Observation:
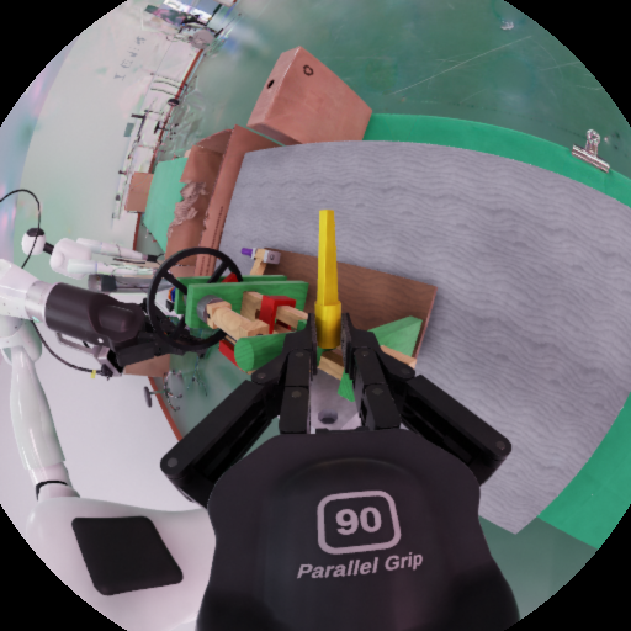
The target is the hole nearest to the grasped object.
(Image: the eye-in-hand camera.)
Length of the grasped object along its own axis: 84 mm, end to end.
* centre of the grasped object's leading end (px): (327, 343)
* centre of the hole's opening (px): (327, 416)
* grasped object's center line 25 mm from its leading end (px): (327, 306)
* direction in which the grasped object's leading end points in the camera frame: [0.02, 0.95, 0.32]
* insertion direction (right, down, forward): [0.03, 0.87, 0.49]
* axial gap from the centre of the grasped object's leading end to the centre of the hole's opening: 81.2 mm
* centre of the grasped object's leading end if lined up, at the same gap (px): (327, 340)
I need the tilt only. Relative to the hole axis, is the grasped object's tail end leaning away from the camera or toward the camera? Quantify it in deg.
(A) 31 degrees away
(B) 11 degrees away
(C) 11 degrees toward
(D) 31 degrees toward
B
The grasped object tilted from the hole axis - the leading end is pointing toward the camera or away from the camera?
toward
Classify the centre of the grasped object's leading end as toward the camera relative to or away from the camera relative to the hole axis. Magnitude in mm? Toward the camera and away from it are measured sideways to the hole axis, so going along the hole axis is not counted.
3.3 mm toward
